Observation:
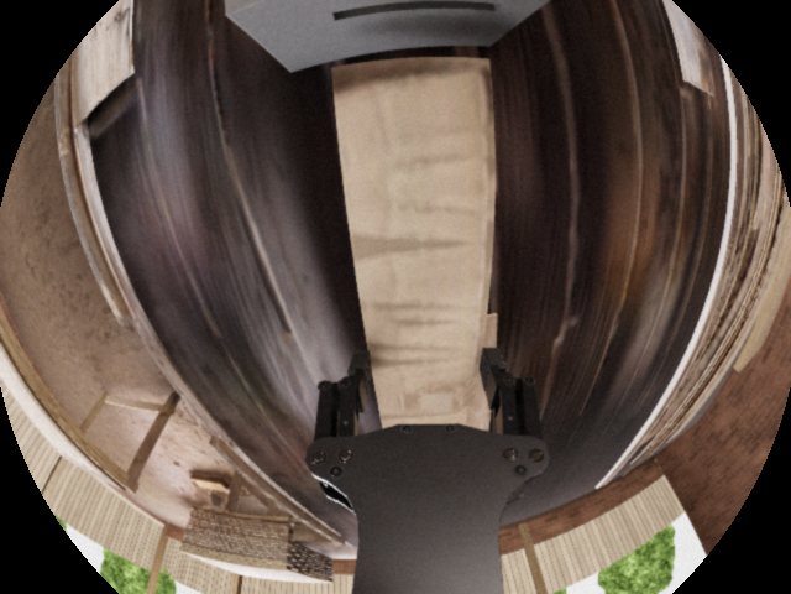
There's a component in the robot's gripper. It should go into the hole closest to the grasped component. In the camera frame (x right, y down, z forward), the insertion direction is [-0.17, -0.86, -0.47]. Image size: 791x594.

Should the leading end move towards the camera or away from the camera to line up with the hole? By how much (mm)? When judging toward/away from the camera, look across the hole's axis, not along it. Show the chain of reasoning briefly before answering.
Leading end at [410, 58], hole at [420, 5]
Gap along the axis ≈ 24.5 mm
Pushed straight in, it lands at [399, 11]
Its miss has a component of 3.0 px away from the camera
Scale that way ≈ 1.03 px/mm
Offset = 3.0 / 1.03 = 2.9 mm
Final answer: 2.9 mm towards
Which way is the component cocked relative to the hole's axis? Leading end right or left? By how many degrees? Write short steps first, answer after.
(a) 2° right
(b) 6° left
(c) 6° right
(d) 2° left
Leading end at [410, 58]
50 mm back along its center line: [419, 172]
If it were straight, that would be at [431, 171]
The difference has a component of 12.0 px left
At about 2.42 px/mm, that's 12.0 / 2.42 = 5.0 mm
Its rear end leans asin(5.0 / 50) = 6° that way, so its leading end points right
Final answer: c
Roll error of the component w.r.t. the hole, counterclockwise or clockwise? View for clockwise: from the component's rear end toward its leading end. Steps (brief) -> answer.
Across its leading end, its midline runs from [332, 68] to [488, 59]
Matched to the hole, that would run from [330, 65] to [485, 62]
So it's rolled about 8° counterclockwise
Final answer: counterclockwise
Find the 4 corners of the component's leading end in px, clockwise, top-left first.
[331, 67], [489, 58], [488, 60], [332, 69]
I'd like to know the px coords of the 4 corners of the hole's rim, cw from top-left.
[332, 13], [502, 4], [495, 11], [334, 20]
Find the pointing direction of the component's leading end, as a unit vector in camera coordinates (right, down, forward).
[-0.08, -0.87, -0.48]
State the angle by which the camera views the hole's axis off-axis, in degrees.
60
